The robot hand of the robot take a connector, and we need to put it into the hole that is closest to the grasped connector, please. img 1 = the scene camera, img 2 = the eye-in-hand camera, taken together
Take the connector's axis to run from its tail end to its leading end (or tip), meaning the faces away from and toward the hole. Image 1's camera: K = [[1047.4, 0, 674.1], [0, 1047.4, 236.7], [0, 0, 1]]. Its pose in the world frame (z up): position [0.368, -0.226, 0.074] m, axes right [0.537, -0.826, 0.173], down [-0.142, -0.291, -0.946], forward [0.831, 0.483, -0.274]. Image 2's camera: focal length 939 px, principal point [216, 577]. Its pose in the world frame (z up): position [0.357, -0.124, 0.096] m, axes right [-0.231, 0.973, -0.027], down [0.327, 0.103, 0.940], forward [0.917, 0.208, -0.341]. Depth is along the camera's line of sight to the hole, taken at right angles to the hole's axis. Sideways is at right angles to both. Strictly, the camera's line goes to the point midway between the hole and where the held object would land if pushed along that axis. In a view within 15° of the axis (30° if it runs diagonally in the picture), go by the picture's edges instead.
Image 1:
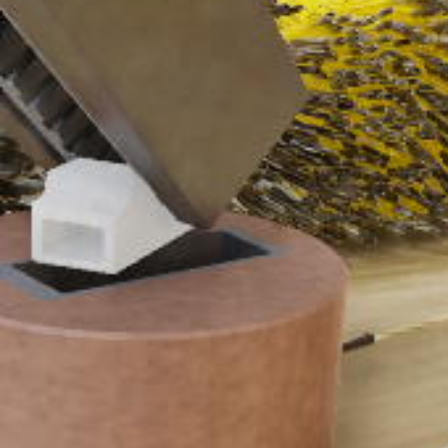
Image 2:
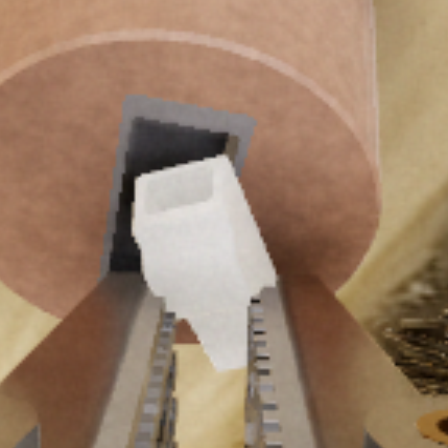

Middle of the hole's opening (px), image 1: [150, 258]
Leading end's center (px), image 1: [133, 236]
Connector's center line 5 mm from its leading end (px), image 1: [134, 198]
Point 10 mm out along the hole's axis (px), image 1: [153, 180]
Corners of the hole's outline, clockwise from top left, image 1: [8, 265], [221, 230], [273, 253], [62, 294]
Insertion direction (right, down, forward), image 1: [-0.17, 0.95, 0.27]
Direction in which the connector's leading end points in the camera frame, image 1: [-0.16, 0.95, 0.28]
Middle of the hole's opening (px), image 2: [165, 224]
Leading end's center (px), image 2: [221, 250]
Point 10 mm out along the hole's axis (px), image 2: [161, 301]
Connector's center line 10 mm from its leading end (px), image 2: [220, 325]
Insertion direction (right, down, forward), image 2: [0.03, -0.94, 0.34]
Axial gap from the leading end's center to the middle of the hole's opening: 0.6 mm
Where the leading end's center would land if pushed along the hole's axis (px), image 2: [221, 246]
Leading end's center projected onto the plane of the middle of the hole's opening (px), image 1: [133, 240]
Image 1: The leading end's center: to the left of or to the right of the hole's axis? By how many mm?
2.0 mm left
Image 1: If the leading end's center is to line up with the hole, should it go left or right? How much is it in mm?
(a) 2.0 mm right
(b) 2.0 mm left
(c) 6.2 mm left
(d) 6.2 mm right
a
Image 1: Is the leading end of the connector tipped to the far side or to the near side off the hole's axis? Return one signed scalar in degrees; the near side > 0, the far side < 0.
-0.1
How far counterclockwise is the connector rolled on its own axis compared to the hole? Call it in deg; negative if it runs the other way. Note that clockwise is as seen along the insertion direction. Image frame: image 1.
30.2
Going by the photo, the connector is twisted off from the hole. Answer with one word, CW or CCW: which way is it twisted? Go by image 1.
CCW
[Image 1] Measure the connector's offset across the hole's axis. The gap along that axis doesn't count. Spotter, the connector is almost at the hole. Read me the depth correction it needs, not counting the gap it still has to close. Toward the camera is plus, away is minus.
+6.7 mm
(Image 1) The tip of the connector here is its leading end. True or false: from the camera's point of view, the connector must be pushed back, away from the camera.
False
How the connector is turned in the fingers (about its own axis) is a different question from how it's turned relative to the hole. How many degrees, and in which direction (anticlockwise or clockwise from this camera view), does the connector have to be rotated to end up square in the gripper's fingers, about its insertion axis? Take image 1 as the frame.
18.8°, clockwise
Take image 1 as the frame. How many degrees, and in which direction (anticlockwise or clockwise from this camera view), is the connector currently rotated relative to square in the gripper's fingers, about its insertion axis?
18.8°, anticlockwise
